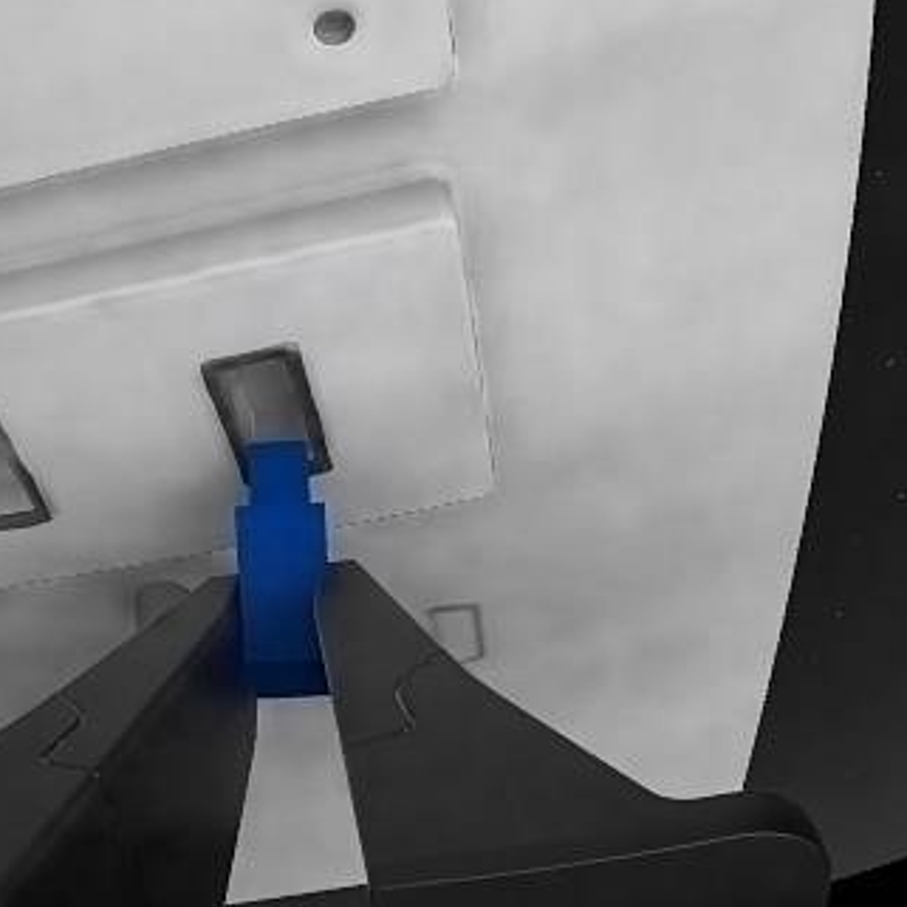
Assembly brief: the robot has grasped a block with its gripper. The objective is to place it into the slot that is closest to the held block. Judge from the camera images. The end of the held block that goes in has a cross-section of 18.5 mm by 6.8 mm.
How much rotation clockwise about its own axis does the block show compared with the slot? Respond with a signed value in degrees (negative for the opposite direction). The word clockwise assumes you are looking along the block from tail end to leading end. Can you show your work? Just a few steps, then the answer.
Across its leading end, its midline runs from (251, 487) to (307, 484)
Matched to the slot, that would run from (252, 489) to (307, 481)
So it's rolled about 10° clockwise
Answer: 10

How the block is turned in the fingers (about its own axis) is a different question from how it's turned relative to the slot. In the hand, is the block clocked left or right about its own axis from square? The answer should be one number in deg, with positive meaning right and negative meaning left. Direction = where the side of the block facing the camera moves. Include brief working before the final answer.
Across its leading end, its midline runs from (251, 487) to (307, 484)
Square in the fingers, that would run from (251, 489) to (307, 482)
So it's rolled about 8° right
Answer: 8

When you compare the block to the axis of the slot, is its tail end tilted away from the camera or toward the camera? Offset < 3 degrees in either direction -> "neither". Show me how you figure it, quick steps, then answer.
Leading end at (279, 485)
20 mm back along its center line: (286, 631)
If it were straight, that would be at (295, 625)
The difference has a component of 5.7 px away from the camera
At about 4.56 px/mm, that's 5.7 / 4.56 = 1.3 mm
Its tail end leans asin(1.3 / 20) = 4° that way, so its leading end points toward the camera
Answer: Away

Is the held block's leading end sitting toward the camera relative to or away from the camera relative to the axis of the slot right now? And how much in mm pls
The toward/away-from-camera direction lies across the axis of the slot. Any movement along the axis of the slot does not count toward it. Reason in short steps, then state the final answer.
Leading end at (279, 485), slot at (270, 420)
Gap along the axis ≈ 2.4 mm
Pushed straight in, it lands at (277, 470)
Its miss has a component of 50.8 px away from the camera
Scale that way ≈ 5.28 px/mm
Offset = 50.8 / 5.28 = 9.6 mm
Answer: Away, 9.6 mm

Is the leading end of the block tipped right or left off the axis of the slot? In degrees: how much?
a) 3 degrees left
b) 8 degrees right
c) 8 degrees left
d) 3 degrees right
d

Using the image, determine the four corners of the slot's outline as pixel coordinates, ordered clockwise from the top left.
(219, 373), (284, 359), (316, 463), (257, 475)

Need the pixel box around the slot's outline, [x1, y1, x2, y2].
[219, 359, 316, 475]

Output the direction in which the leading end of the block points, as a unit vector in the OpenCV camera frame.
[-0.03, -0.72, 0.70]

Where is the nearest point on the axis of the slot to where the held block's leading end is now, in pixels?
(272, 435)
